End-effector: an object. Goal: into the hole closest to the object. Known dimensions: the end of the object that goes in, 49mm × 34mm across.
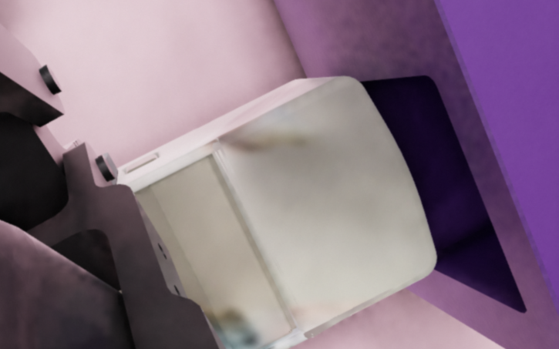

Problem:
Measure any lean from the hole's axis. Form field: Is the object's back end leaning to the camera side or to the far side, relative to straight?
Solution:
The back end leans 2° to the far side.

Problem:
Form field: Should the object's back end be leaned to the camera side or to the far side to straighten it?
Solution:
The back end should be leaned 2° to the camera side.

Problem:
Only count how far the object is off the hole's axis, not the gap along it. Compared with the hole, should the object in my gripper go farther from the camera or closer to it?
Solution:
It should go closer to the camera.

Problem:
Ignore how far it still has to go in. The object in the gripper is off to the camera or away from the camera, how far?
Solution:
Away from the camera, 11.5 mm.

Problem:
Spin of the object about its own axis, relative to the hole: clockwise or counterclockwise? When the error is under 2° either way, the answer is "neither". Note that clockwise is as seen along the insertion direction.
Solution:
neither
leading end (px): (376, 158)
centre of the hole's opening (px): (427, 185)
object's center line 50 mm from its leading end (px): (192, 251)
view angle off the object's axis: 71°
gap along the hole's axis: 2.2 mm
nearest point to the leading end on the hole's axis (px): (418, 190)
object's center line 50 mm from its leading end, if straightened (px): (192, 249)
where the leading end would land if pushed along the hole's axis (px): (384, 154)
